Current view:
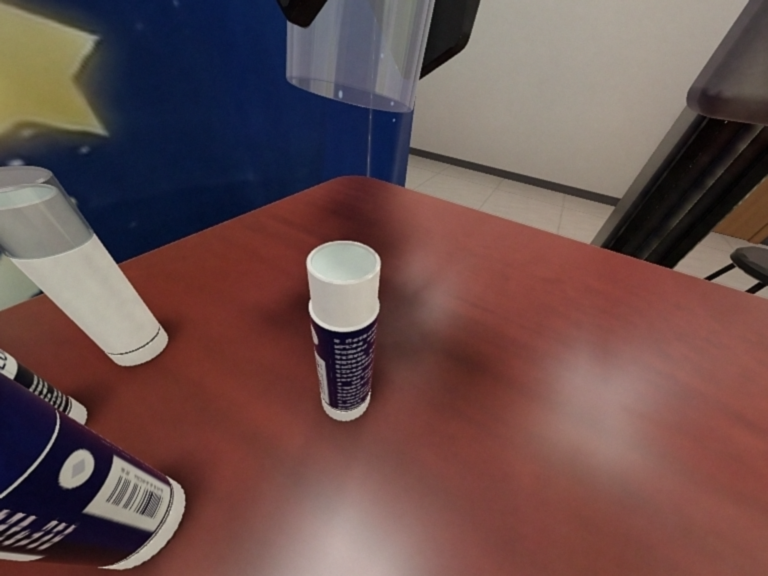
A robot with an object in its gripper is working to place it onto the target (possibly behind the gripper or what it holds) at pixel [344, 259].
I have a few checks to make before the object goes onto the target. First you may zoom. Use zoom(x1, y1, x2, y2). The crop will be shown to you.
zoom(140, 0, 610, 470)
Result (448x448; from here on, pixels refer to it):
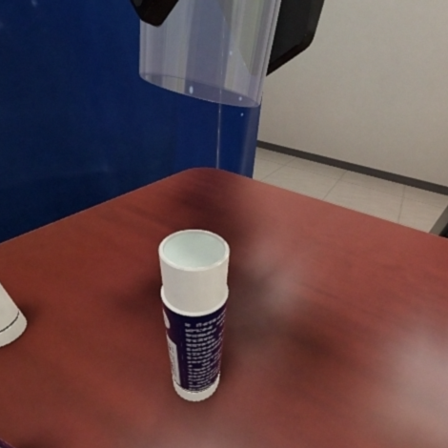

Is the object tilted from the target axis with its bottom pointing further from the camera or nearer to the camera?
Nearer

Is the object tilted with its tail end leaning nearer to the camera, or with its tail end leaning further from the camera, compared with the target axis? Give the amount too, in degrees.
Further, 12°

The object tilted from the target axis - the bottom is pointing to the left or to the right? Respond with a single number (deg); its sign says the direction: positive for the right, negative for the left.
-7

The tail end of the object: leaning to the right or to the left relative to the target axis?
Right
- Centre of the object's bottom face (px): (202, 92)
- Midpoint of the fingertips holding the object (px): (236, 38)
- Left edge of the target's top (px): (158, 247)
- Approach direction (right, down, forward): [-0.09, 0.75, 0.66]
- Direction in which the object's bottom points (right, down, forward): [-0.19, 0.87, 0.46]
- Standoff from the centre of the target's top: 41.1 mm
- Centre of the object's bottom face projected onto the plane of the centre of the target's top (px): (201, 249)
